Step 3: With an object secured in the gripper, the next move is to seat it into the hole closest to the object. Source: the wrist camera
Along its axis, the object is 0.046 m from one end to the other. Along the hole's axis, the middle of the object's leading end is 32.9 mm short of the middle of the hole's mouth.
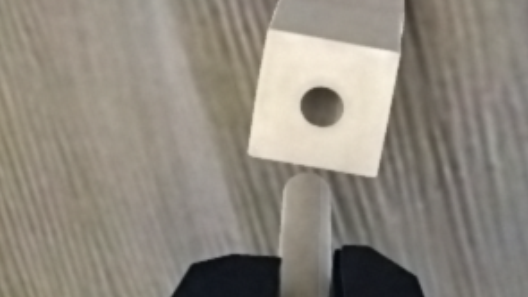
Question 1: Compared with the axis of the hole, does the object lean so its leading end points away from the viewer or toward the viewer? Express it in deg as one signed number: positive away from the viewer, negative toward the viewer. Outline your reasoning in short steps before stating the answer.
If it were straight, the object would be seen about 30° from end-on
It's seen about 28° from end-on
Its back end leans 30 - 28 = 2° toward the viewer, so its leading end points away from the viewer
Answer: 2
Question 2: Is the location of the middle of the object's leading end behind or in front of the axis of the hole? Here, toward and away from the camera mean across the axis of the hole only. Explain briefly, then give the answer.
Leading end at (306, 192), hole at (321, 107)
Gap along the axis ≈ 32.9 mm
Pushed straight in, it lands at (319, 115)
Its miss has a component of 8.6 px away from the viewer
Scale that way ≈ 4.22 px/mm
Offset = 8.6 / 4.22 = 2.0 mm
Answer: Behind
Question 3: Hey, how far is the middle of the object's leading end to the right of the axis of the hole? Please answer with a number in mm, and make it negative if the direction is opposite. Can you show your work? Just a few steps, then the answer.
Leading end at (306, 192), hole at (321, 107)
Gap along the axis ≈ 32.9 mm
Pushed straight in, it lands at (319, 115)
Its miss has a component of 0.7 px to the left
Scale that way ≈ 4.63 px/mm
Offset = 0.7 / 4.63 = 0.2 mm
Answer: -0.2
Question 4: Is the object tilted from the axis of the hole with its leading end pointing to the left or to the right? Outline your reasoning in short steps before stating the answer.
Leading end at (306, 192)
30 mm back along its center line: (303, 285)
If it were straight, that would be at (290, 289)
The difference has a component of 12.5 px to the right
At about 6.39 px/mm, that's 12.5 / 6.39 = 2.0 mm
Its back end leans asin(2.0 / 30) = 4° that way, so its leading end points to the left
Answer: Left
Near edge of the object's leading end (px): (310, 171)
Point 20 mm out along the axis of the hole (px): (314, 150)
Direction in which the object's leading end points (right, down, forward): [-0.04, -0.27, 0.96]
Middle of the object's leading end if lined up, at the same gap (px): (309, 183)
